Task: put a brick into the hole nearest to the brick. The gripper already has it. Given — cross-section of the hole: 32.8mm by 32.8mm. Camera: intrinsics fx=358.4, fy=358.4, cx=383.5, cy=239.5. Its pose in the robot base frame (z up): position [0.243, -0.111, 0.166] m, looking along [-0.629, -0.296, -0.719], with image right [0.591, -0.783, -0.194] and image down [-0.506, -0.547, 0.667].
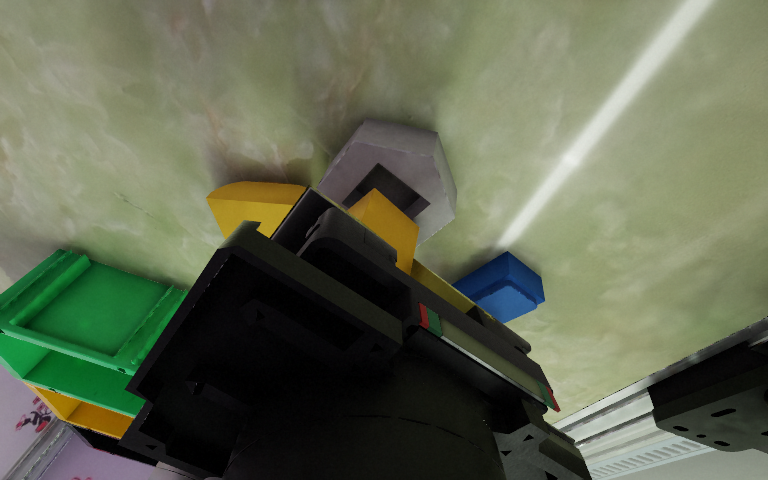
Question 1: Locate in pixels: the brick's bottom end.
[377, 223]
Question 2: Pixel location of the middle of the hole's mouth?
[384, 203]
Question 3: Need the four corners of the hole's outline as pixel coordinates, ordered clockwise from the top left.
[378, 162], [431, 203], [390, 237], [341, 203]
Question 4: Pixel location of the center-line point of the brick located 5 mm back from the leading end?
[375, 229]
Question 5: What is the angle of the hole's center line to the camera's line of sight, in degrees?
38°
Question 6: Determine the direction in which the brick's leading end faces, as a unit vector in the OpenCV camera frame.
[0.20, -0.66, 0.72]
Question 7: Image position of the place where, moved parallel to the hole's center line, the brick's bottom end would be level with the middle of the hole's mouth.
[378, 220]
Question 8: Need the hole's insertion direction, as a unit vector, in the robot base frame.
[0.00, 0.00, -1.00]
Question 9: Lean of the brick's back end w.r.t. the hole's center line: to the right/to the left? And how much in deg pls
0°
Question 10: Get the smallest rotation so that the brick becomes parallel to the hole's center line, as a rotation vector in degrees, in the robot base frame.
[1, 0, 0]
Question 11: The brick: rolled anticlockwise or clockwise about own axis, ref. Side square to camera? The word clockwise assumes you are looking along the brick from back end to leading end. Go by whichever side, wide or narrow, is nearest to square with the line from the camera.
clockwise
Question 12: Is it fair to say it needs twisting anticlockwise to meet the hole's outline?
Yes
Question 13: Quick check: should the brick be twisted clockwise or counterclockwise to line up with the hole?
counterclockwise
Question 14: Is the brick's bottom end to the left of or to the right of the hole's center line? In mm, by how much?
left, 0.5 mm
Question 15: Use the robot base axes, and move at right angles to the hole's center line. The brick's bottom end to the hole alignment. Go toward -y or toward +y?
+y
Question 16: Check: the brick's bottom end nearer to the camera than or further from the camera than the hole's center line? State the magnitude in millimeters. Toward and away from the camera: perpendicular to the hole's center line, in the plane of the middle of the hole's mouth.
further, 12.1 mm
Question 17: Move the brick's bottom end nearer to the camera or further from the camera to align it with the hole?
nearer
